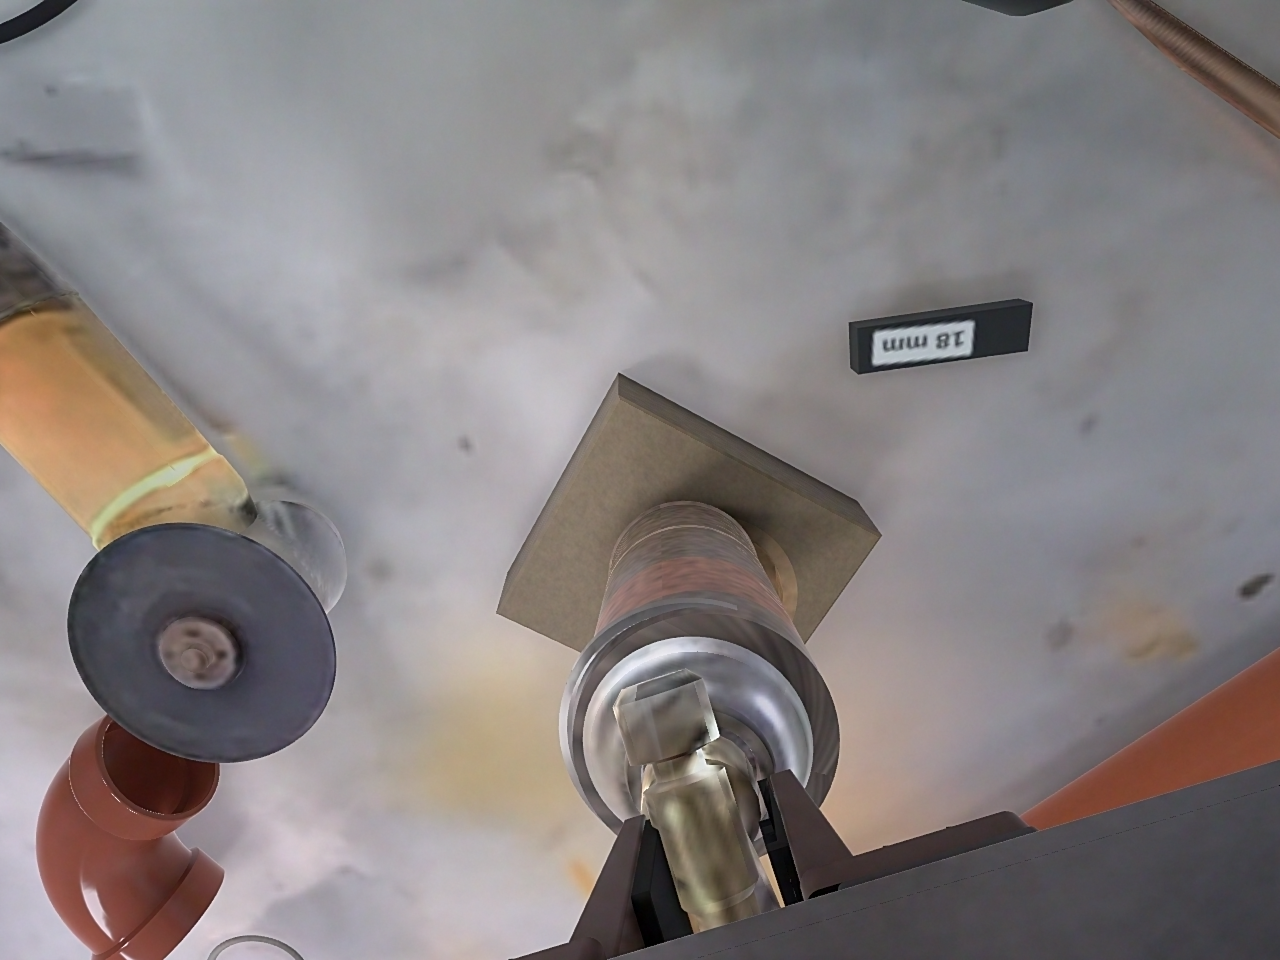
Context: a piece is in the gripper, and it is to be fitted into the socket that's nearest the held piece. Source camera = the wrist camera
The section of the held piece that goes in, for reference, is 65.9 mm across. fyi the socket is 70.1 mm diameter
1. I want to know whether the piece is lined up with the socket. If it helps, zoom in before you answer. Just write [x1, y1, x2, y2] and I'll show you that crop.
[250, 180, 1030, 960]
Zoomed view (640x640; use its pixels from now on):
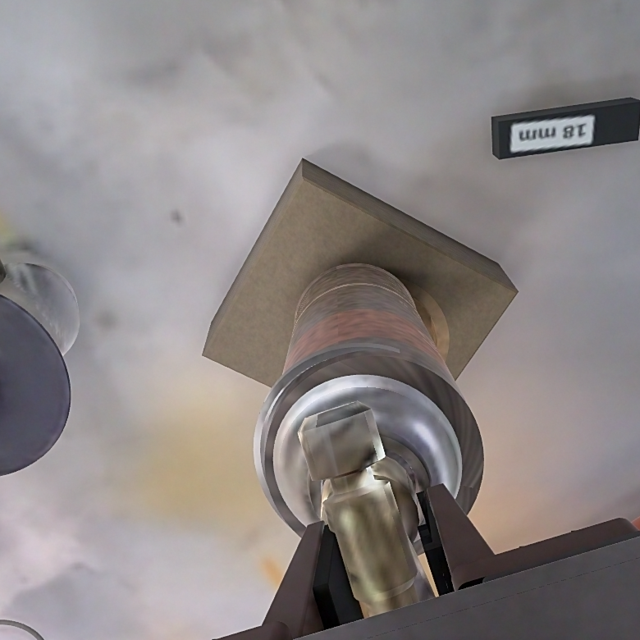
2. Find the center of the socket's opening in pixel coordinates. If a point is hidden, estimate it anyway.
(374, 344)
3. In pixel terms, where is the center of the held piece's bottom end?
(355, 323)
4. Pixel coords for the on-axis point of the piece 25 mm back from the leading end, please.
(357, 335)
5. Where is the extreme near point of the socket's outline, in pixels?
(364, 287)
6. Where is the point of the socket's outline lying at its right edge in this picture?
(436, 333)
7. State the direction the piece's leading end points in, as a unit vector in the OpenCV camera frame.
[0.02, -0.13, 0.99]
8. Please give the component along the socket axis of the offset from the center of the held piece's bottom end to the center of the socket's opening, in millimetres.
6.9
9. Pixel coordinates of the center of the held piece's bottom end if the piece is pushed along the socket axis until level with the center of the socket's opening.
(355, 318)
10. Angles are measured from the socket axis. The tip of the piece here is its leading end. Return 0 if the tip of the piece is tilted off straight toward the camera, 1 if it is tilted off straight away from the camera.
1
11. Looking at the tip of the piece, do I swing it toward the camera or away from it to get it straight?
Toward
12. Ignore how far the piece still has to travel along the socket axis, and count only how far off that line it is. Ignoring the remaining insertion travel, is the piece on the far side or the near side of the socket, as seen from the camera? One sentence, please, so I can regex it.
It is on the near side.
